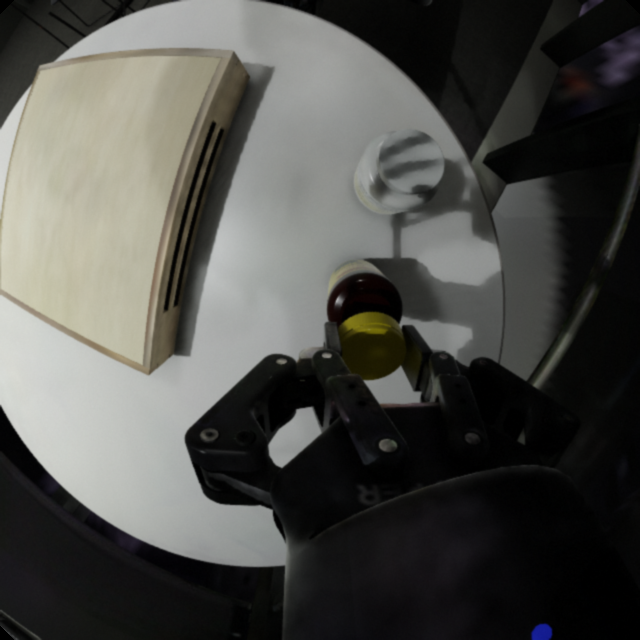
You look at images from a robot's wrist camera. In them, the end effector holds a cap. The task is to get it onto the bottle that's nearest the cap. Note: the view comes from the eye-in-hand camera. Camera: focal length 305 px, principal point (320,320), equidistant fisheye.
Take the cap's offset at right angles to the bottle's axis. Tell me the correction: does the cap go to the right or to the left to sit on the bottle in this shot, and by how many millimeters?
To the right, 3.7 millimeters
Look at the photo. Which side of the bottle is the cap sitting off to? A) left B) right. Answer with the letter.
A
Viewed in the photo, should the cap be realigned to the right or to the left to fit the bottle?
Right
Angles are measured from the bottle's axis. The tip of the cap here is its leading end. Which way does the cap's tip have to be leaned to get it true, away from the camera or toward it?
Away
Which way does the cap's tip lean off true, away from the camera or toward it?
Toward
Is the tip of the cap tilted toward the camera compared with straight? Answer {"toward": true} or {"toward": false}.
{"toward": true}
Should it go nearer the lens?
Yes
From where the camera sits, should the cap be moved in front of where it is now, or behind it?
in front
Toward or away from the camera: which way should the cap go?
Toward the camera
